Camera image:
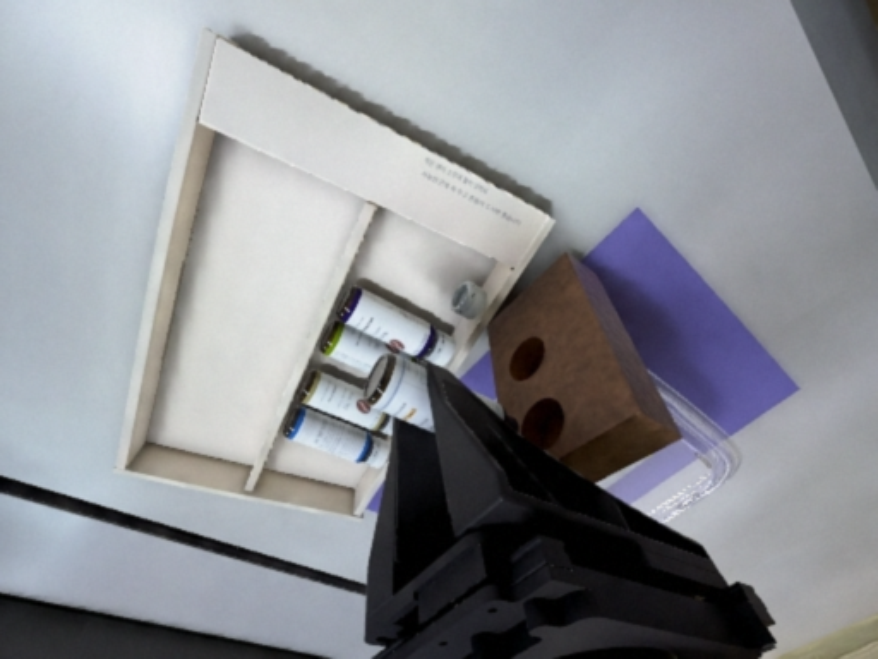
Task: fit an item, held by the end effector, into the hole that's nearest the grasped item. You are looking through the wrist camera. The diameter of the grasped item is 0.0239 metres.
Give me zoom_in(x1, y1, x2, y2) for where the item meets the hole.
zoom_in(300, 270, 610, 580)
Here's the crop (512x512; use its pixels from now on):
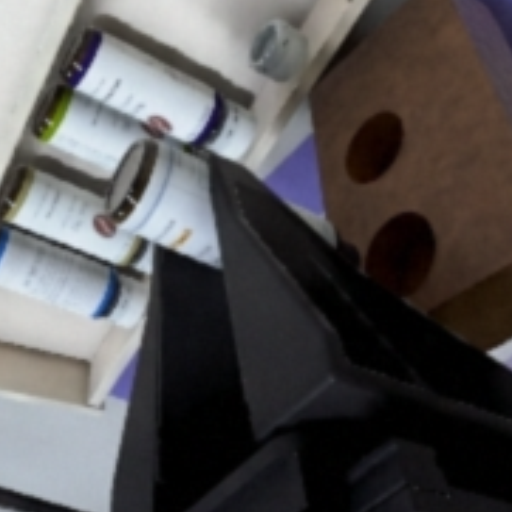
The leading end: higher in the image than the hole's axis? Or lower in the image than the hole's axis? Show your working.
Leading end at [340, 272], hole at [398, 255]
Gap along the axis ≈ 14.2 mm
Pushed straight in, it lands at [376, 289]
Its miss has a component of 39.7 px toward the bottom of the picture
Scale that way ≈ 3.43 px/mm
Offset = 39.7 / 3.43 = 11.6 mm
Answer: Lower
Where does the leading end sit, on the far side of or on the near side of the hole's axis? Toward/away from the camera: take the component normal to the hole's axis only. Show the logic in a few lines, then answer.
Leading end at [340, 272], hole at [398, 255]
Gap along the axis ≈ 14.2 mm
Pushed straight in, it lands at [376, 289]
Its miss has a component of 7.2 px to the far side
Scale that way ≈ 2.34 px/mm
Offset = 7.2 / 2.34 = 3.1 mm
Answer: Far side
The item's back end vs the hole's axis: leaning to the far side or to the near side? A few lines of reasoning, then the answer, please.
Leading end at [340, 272]
50 mm back along its center line: [191, 206]
If it were straight, that would be at [196, 205]
The difference has a component of 4.1 px to the far side
At about 1.58 px/mm, that's 4.1 / 1.58 = 2.6 mm
Its back end leans asin(2.6 / 50) = 3° that way, so its leading end points to the near side
Answer: Far side
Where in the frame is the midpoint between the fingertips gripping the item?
[204, 192]
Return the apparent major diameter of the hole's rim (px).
95 px
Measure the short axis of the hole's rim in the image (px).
65 px
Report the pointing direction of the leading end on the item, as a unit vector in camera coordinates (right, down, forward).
[0.83, 0.43, 0.34]
